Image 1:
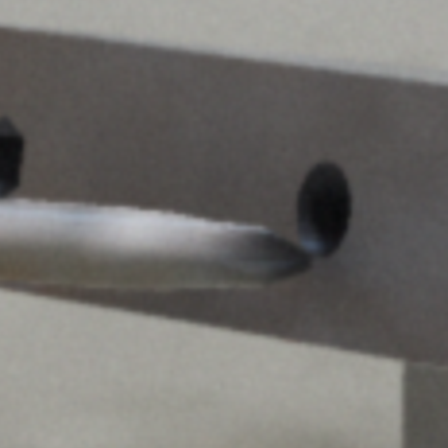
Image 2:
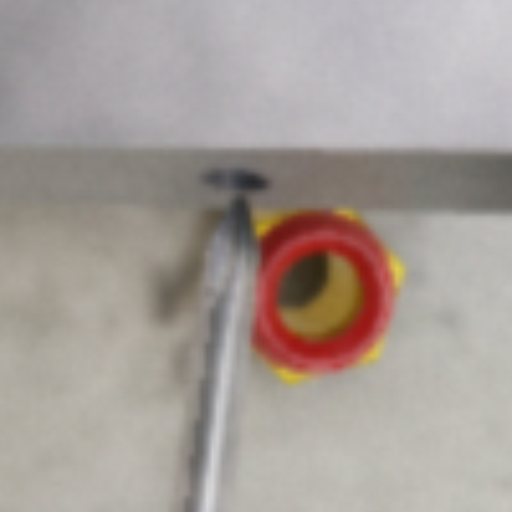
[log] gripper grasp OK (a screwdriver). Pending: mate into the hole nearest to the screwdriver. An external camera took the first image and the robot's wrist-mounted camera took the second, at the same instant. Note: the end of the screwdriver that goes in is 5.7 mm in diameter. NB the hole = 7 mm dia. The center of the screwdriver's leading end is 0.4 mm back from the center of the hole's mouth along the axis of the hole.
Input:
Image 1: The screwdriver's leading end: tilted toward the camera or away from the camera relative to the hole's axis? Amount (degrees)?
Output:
Toward, 2 degrees
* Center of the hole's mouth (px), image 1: (323, 210)
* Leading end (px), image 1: (310, 262)
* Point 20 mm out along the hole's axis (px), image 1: (90, 187)
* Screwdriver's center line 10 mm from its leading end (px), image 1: (192, 253)
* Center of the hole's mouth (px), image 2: (235, 180)
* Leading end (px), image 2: (241, 196)
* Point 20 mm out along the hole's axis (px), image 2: (213, 385)
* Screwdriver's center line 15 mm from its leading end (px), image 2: (221, 345)
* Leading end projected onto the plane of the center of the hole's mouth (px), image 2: (241, 192)
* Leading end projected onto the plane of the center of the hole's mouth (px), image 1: (314, 262)
